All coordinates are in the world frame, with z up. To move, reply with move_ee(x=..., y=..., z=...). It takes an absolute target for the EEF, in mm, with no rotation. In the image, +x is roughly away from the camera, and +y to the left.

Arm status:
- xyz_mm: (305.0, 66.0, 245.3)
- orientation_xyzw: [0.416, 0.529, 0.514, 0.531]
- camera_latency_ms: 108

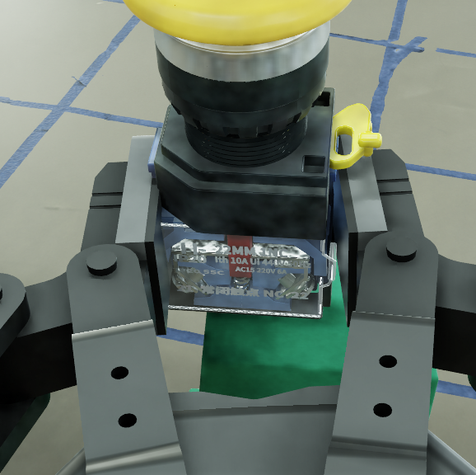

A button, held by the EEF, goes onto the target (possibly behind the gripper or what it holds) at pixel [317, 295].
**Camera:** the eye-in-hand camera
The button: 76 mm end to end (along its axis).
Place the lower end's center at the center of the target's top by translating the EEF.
move_ee(x=310.3, y=50.7, z=236.1)
